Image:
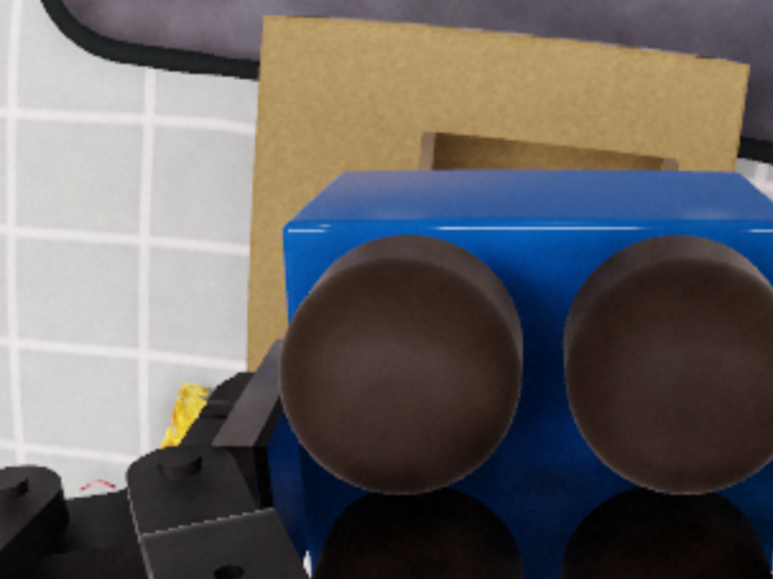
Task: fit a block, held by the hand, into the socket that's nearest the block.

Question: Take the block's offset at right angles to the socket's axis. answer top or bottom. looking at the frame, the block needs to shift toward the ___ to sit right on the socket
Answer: bottom
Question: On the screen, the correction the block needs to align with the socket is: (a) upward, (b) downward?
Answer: (b) downward
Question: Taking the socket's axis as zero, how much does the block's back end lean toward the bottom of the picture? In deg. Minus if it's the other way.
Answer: +1
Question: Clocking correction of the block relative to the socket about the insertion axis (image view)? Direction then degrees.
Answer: CW 6 deg
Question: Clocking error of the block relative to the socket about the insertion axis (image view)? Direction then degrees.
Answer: CCW 6 deg
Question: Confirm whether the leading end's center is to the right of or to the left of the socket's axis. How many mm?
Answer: right, 2 mm
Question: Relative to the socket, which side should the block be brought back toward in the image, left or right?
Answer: Left
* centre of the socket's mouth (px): [537, 269]
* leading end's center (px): [540, 363]
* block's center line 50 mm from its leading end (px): [543, 507]
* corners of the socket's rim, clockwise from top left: [421, 130], [680, 159], [645, 401], [401, 375]
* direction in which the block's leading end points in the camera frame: [-0.01, -0.34, 0.94]
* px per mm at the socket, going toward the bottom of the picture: 3.9
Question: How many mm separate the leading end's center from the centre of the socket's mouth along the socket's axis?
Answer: Can't tell exactly when looking along the axis: about 86 to 114 mm. A look from the side would settle it.
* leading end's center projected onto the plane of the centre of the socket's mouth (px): [543, 234]
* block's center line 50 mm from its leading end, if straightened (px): [537, 502]
